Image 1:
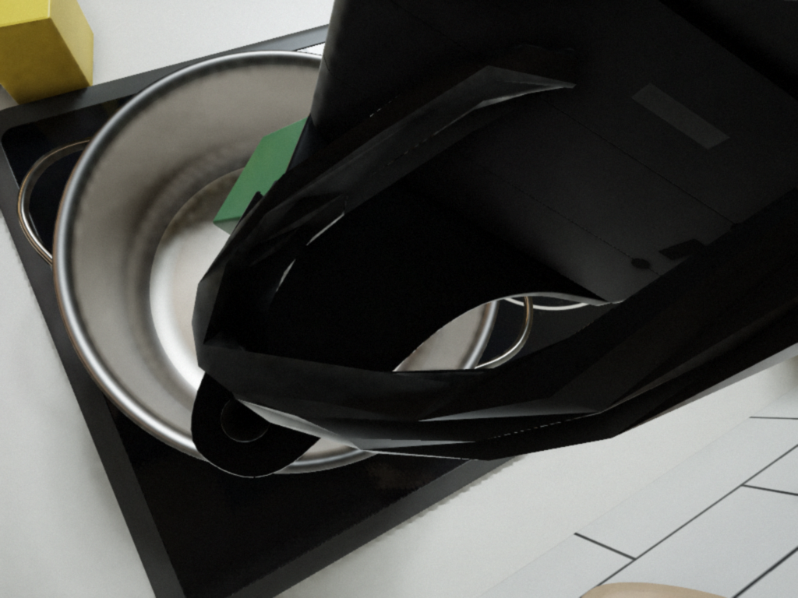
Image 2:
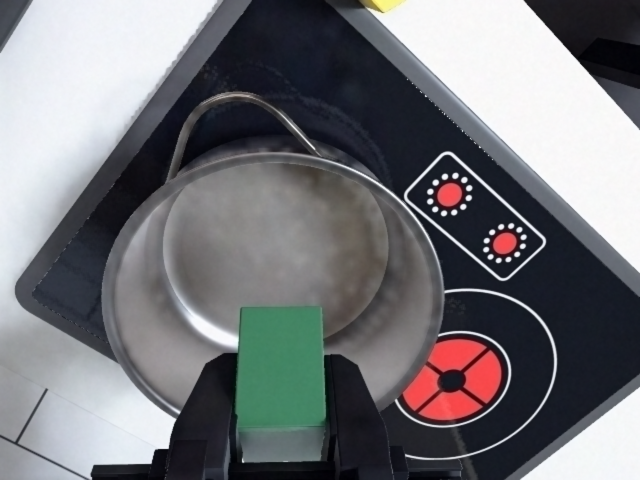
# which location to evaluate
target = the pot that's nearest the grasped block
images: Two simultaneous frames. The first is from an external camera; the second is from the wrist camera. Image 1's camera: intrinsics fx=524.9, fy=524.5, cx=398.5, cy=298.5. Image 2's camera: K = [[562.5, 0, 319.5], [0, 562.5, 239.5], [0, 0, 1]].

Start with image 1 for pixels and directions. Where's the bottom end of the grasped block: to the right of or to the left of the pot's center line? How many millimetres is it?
0.1 mm right

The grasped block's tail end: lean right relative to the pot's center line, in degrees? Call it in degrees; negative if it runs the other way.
27

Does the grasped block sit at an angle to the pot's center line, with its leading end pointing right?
no

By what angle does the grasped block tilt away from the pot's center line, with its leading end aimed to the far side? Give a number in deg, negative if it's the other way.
13

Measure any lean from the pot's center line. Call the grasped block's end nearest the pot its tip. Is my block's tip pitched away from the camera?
Yes.

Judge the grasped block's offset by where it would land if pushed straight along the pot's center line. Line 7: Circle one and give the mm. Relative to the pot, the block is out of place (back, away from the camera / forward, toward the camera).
Back, away from the camera, 2.0 mm
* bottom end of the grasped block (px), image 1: [299, 223]
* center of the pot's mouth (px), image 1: [297, 243]
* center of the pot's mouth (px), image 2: [276, 316]
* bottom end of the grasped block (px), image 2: [282, 332]
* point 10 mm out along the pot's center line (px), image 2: [276, 332]
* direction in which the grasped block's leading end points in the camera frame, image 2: [-0.03, -0.82, 0.57]
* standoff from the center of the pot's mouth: 10.9 mm
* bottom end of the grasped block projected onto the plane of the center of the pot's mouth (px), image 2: [281, 315]
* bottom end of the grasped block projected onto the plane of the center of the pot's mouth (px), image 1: [298, 236]

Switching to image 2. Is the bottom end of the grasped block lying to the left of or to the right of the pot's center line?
right

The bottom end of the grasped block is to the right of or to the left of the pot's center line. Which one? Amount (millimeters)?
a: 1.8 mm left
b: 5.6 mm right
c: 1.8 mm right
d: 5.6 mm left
c
